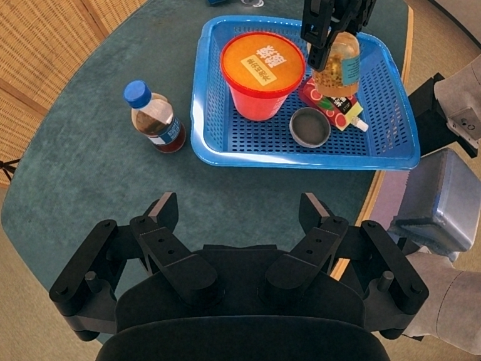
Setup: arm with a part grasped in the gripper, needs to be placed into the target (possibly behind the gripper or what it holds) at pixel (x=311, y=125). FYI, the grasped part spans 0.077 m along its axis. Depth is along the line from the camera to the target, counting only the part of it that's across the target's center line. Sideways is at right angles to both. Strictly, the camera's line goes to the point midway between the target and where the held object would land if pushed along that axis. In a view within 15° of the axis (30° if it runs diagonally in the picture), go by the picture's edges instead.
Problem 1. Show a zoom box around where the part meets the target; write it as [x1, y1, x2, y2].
[270, 0, 410, 140]
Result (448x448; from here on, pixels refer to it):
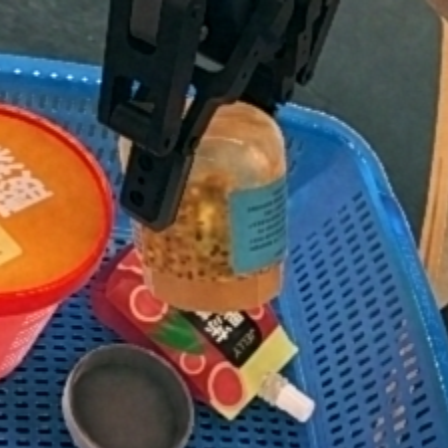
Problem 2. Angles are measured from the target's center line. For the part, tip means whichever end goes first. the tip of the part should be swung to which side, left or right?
left
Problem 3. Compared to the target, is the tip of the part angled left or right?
Right.
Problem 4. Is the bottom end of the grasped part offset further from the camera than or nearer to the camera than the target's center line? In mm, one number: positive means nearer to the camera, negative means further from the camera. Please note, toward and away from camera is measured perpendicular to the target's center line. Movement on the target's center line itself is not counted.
-31.5
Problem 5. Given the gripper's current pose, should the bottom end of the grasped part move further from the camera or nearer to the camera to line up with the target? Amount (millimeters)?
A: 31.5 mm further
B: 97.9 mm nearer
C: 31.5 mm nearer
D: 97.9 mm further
C
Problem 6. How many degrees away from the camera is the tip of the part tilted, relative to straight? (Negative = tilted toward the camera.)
-14°
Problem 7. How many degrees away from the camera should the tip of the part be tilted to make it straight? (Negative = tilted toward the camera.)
14°
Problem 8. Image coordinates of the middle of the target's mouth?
(132, 402)
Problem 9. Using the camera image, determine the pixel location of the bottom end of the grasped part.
(213, 278)
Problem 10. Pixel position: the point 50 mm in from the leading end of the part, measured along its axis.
(204, 172)
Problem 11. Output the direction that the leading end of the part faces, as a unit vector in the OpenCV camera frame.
[0.29, 0.63, 0.72]
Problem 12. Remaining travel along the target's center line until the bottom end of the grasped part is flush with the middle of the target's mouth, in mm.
79.7 mm
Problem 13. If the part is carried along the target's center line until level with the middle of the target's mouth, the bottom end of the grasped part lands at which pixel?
(156, 359)
